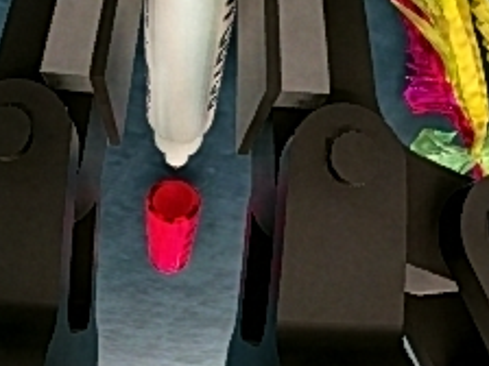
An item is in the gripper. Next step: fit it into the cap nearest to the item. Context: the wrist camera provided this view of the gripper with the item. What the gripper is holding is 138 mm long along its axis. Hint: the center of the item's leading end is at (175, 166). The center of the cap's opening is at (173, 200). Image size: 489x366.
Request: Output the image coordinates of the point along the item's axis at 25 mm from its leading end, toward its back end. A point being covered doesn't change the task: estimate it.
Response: (179, 126)

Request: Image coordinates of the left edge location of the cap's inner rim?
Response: (152, 199)

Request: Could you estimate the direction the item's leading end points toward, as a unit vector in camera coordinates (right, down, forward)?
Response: [-0.03, 0.48, 0.87]

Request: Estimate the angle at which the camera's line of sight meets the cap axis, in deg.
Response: 33

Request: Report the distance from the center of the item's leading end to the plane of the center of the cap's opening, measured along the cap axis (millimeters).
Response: 14.3

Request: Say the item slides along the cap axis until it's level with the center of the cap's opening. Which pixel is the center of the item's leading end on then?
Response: (173, 193)

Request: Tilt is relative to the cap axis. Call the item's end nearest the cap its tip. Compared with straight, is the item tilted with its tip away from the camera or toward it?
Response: It's tilted with its tip away from the camera.

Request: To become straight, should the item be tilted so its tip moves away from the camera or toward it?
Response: It should be tilted so its tip moves toward the camera.

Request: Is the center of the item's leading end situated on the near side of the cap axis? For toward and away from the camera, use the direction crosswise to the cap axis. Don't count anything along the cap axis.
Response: no

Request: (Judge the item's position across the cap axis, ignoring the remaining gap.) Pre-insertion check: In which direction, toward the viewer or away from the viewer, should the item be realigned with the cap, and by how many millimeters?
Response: Toward the viewer, 2.8 mm
